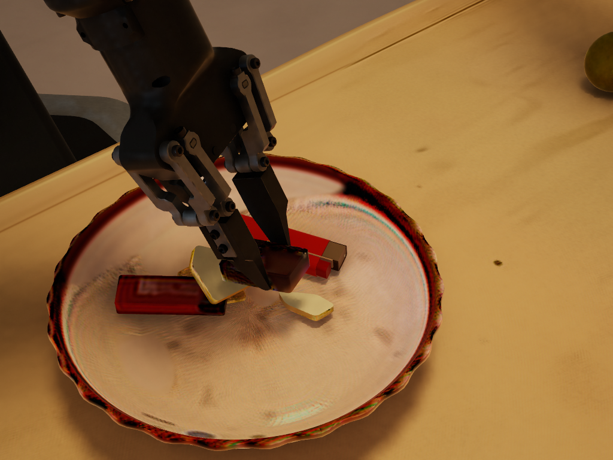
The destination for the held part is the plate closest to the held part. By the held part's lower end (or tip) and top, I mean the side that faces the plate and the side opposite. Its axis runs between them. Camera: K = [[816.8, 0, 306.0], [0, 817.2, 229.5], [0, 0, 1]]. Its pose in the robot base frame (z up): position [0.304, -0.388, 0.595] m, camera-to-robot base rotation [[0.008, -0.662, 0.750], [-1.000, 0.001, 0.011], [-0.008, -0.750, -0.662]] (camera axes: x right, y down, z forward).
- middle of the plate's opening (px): (247, 277)
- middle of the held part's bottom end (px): (264, 272)
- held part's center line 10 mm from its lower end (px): (261, 259)
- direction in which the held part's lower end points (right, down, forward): [0.11, 0.78, 0.61]
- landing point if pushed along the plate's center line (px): (264, 276)
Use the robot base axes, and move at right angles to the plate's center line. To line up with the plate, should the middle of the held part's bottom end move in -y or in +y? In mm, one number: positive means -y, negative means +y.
-10
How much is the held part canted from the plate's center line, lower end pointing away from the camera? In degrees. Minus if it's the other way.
-3.8
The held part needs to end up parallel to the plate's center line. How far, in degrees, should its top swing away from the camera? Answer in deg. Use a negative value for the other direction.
-3.8
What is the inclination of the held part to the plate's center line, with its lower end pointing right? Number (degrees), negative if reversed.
5.4
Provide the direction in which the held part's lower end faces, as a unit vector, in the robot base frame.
[-0.06, -0.10, -0.99]
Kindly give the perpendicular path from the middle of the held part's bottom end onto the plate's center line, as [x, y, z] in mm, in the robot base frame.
[-0.5, 10.1, 0.0]
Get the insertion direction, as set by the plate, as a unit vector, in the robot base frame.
[0.00, 0.00, -1.00]
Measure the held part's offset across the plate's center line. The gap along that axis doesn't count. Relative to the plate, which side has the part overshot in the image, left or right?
Right
